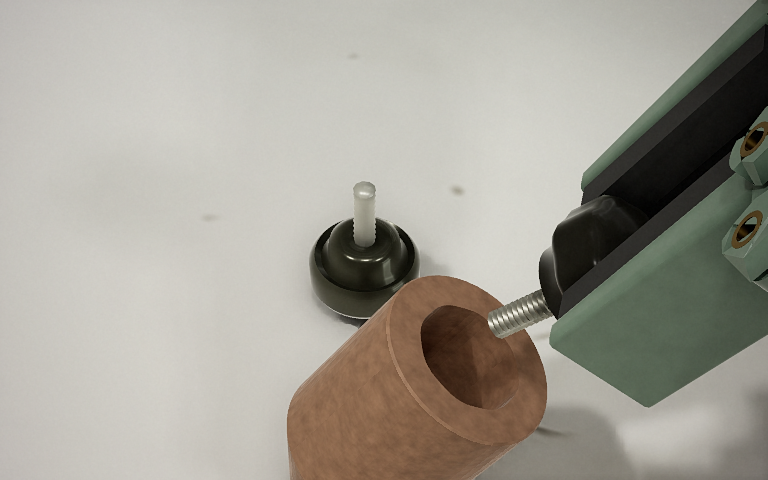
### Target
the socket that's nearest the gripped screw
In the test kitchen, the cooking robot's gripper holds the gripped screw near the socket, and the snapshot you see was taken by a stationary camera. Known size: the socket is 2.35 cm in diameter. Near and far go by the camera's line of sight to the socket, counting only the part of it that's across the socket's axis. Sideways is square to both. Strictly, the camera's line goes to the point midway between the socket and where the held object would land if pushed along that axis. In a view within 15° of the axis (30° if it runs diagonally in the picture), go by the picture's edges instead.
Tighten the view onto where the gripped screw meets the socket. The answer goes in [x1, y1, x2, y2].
[330, 180, 630, 480]
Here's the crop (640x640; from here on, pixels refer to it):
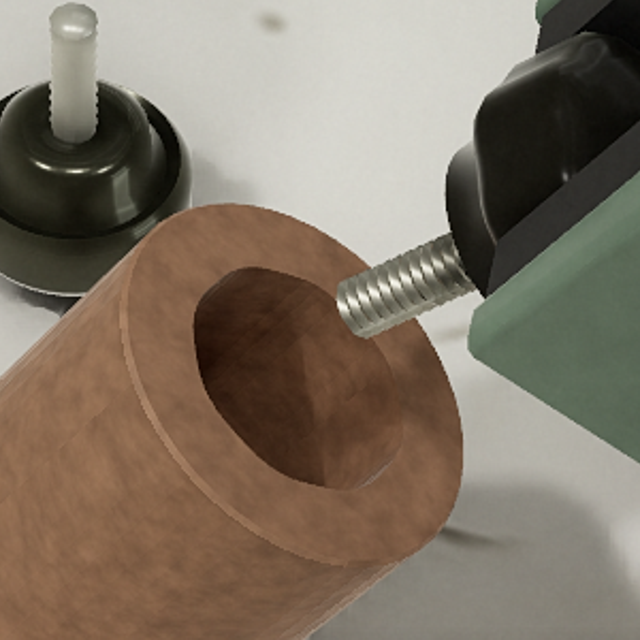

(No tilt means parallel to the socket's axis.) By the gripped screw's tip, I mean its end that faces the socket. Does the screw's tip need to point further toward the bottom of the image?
Yes

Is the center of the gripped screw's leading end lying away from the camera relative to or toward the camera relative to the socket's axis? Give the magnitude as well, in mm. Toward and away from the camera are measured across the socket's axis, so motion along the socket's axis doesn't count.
Toward, 2.4 mm

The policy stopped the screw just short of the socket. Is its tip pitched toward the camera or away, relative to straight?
Its tip is pitched toward the camera.

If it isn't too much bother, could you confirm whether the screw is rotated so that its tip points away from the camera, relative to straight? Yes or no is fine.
No
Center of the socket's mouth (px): (299, 376)
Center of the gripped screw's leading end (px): (357, 308)
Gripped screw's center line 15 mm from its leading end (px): (489, 248)
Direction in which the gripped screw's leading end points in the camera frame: [-0.72, 0.38, 0.58]
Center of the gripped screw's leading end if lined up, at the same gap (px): (379, 307)
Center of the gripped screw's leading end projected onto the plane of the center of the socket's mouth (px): (277, 378)
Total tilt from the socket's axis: 15.0°
